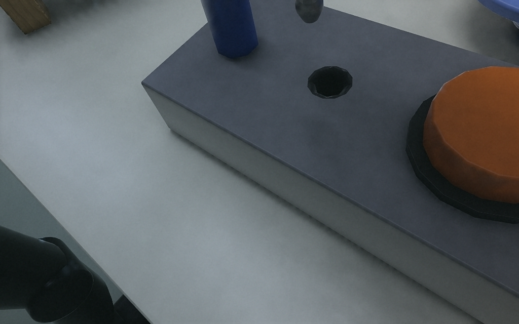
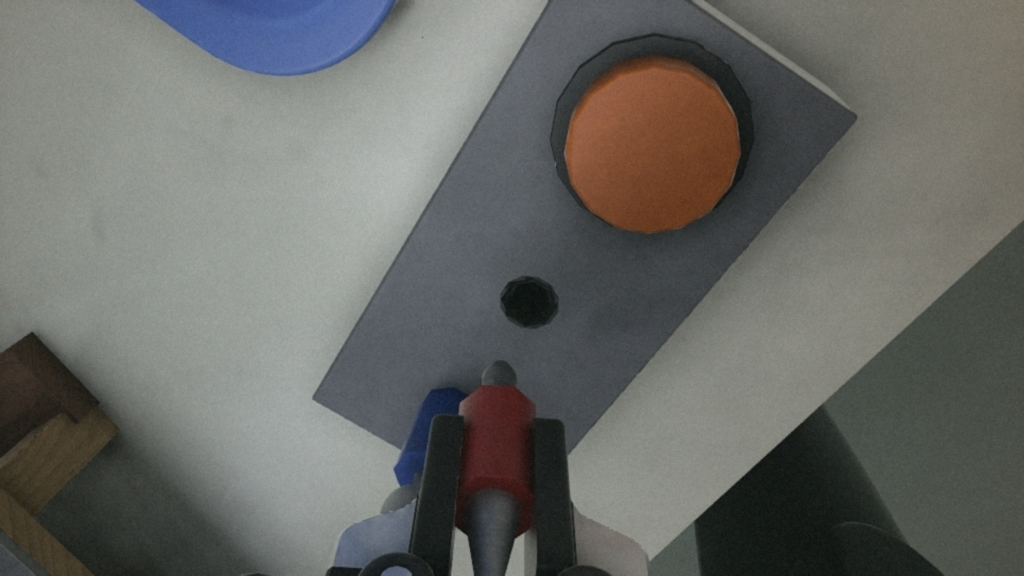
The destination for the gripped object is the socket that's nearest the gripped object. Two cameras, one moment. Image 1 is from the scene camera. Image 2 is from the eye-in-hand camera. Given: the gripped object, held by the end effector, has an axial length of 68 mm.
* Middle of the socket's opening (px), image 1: (329, 81)
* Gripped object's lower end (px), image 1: (310, 17)
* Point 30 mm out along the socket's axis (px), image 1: (329, 3)
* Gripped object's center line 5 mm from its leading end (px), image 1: (309, 4)
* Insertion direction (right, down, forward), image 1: [0.17, 0.53, 0.83]
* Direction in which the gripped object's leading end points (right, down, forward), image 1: [0.20, 0.41, 0.89]
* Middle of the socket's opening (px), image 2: (529, 302)
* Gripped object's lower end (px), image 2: (500, 368)
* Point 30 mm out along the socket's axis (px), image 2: (512, 365)
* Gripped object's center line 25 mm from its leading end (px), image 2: (496, 436)
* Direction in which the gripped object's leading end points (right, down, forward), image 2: [0.02, -0.47, 0.88]
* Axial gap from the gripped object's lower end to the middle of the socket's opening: 23.1 mm
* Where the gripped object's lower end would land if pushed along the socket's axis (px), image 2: (514, 320)
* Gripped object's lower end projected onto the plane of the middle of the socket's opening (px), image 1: (313, 74)

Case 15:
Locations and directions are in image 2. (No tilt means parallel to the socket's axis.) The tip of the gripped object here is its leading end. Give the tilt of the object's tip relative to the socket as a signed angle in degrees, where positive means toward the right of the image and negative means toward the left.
-7°

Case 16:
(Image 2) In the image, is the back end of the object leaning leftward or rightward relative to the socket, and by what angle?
Rightward, 7°

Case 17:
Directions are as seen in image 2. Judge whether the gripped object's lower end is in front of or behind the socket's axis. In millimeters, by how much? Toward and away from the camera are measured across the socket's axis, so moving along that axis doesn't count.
Behind, 6.3 mm

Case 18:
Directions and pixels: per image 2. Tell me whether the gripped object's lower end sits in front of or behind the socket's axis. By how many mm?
Behind, 6.3 mm
